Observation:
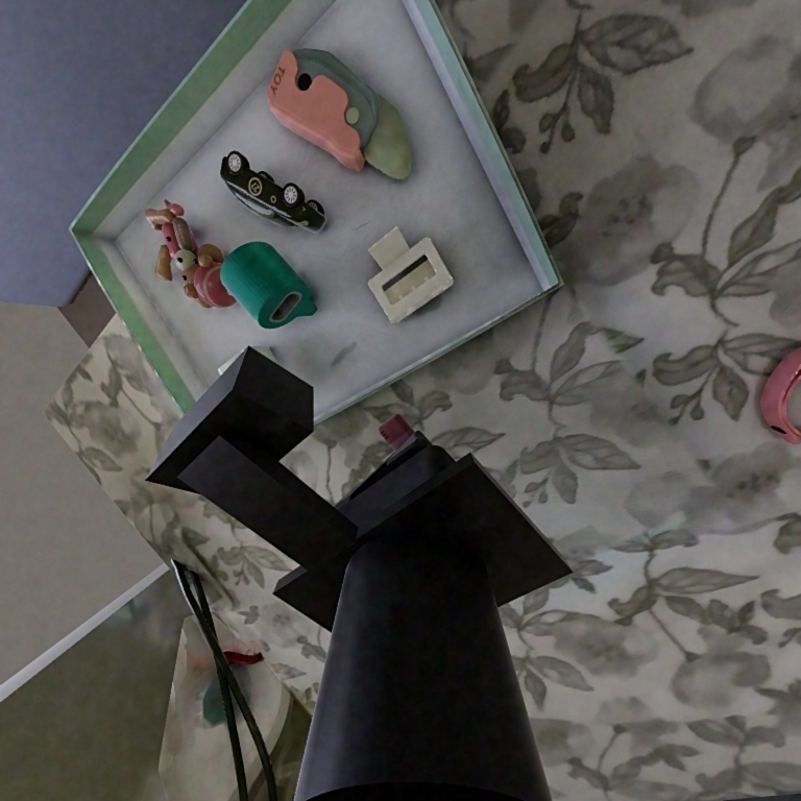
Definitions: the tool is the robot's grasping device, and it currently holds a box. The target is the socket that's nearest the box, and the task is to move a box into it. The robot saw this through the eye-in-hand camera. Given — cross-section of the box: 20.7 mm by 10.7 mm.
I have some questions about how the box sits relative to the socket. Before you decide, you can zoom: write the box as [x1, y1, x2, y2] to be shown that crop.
[270, 260, 490, 480]
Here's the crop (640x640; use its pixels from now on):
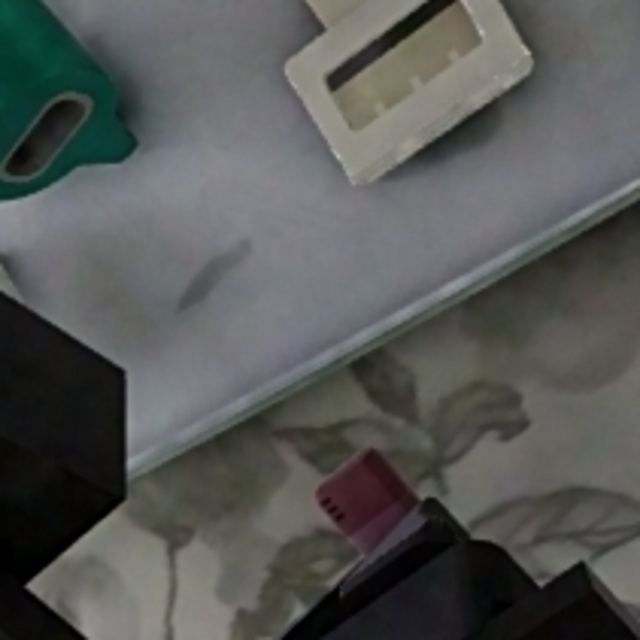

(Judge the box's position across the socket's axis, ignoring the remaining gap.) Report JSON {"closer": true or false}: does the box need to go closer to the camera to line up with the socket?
{"closer": true}

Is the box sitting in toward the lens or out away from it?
out

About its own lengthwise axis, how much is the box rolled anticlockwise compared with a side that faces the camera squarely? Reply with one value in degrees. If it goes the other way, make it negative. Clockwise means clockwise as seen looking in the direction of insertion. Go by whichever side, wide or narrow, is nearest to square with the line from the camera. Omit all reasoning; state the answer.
22

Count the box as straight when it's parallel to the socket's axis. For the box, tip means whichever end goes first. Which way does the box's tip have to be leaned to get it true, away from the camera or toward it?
Away

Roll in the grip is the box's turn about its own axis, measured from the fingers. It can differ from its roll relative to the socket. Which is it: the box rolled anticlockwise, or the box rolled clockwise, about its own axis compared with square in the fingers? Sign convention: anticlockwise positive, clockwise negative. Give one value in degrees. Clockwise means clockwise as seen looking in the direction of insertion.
1

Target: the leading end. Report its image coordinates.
[340, 468]

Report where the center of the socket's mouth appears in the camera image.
[45, 139]

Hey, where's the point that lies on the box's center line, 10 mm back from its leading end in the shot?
[366, 498]

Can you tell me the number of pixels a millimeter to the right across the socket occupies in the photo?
4.3

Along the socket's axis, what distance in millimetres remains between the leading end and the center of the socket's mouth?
103.1 mm

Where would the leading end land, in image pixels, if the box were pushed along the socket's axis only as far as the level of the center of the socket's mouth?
[61, 157]

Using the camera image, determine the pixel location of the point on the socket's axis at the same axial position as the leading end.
[342, 469]
